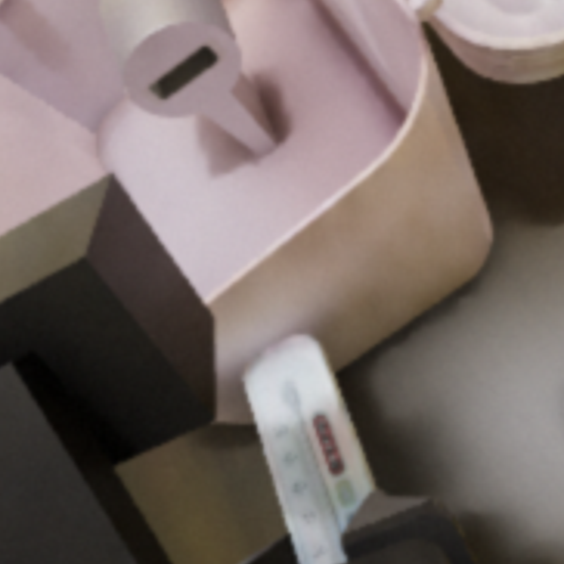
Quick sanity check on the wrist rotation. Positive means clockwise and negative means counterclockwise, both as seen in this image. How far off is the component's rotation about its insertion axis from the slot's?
10°
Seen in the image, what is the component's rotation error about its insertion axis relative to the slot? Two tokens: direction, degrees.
clockwise 10
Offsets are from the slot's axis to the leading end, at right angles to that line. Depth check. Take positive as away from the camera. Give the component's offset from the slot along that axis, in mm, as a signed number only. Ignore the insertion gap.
+2.8
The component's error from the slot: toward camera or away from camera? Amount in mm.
Away from camera, 2.8 mm.
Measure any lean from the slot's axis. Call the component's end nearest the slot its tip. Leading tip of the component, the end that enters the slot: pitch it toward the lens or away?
Toward the lens
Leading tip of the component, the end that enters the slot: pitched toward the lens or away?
Away
